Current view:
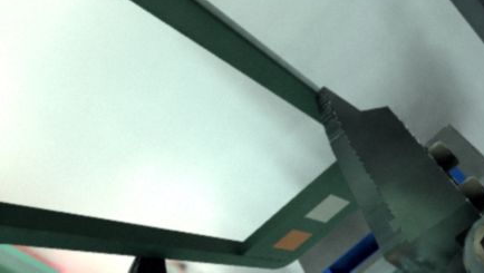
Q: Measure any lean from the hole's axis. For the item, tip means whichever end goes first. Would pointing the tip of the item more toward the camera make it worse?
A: Yes
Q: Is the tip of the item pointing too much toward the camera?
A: Yes
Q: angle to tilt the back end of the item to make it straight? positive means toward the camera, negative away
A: +4.7°
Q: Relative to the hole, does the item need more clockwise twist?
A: No.
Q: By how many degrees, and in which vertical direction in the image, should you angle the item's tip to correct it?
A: 1.9° up
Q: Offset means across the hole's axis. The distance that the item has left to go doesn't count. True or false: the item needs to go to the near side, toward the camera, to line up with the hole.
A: True
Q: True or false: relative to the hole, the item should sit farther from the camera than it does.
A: False
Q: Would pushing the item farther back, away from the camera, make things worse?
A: Yes
